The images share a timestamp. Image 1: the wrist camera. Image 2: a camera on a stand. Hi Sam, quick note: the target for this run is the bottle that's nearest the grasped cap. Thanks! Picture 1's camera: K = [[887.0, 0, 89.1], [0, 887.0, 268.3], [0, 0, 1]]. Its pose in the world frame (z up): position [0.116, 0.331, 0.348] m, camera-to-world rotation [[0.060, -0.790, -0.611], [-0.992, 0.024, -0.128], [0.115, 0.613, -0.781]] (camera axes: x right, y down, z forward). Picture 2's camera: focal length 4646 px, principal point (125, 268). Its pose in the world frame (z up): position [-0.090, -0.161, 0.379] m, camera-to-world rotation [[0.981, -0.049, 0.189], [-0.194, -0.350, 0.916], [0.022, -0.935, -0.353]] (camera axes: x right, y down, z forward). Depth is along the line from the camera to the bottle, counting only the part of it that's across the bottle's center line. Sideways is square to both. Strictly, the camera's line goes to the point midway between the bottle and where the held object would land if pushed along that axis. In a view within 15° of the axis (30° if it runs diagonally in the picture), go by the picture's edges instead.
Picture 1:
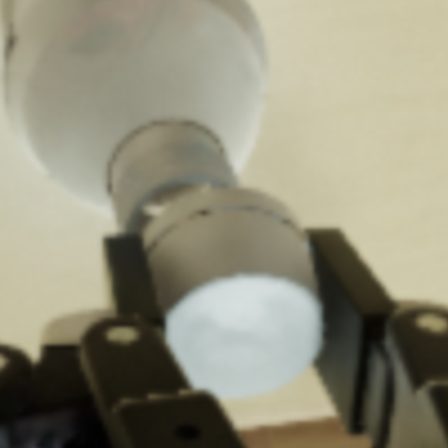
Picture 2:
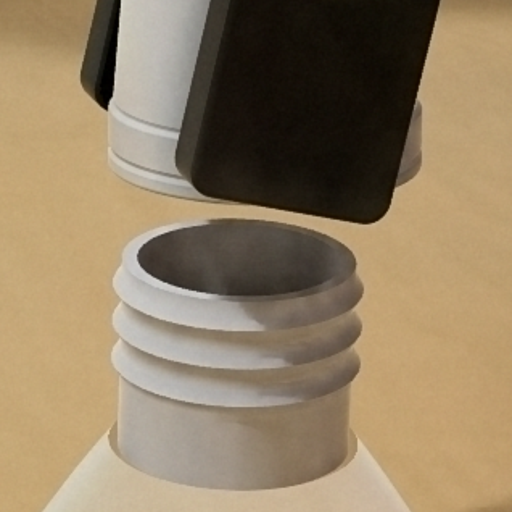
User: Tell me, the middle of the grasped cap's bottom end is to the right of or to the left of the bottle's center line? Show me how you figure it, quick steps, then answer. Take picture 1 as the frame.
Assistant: Leading end at (219, 258), bottle at (186, 229)
Gap along the axis ≈ 11.8 mm
Pushed straight on, it lands at (205, 222)
Its miss has a component of 20.6 px right
Scale that way ≈ 5.02 px/mm
Offset = 20.6 / 5.02 = 4.1 mm
=> right
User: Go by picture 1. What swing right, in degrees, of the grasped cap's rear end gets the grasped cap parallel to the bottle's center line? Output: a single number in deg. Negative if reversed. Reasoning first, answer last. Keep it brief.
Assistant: Leading end at (219, 258)
20 mm back along its center line: (237, 328)
If it were straight, that would be at (246, 328)
The difference has a component of 8.3 px left
At about 5.86 px/mm, that's 8.3 / 5.86 = 1.4 mm
Its rear end leans asin(1.4 / 20) = 4° that way, so its leading end points right
=> 4
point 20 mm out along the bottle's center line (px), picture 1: (208, 292)
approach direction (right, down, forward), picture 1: [-0.12, -0.61, 0.78]
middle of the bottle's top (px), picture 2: (238, 259)
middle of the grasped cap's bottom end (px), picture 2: (264, 164)
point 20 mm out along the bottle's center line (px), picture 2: (244, 79)
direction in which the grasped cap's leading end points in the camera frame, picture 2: [0.00, 0.96, 0.28]
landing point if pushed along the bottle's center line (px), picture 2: (261, 270)
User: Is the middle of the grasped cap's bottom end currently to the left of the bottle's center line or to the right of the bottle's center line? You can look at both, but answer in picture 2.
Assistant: right
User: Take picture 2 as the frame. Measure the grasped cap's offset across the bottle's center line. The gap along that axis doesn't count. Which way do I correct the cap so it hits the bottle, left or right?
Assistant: left
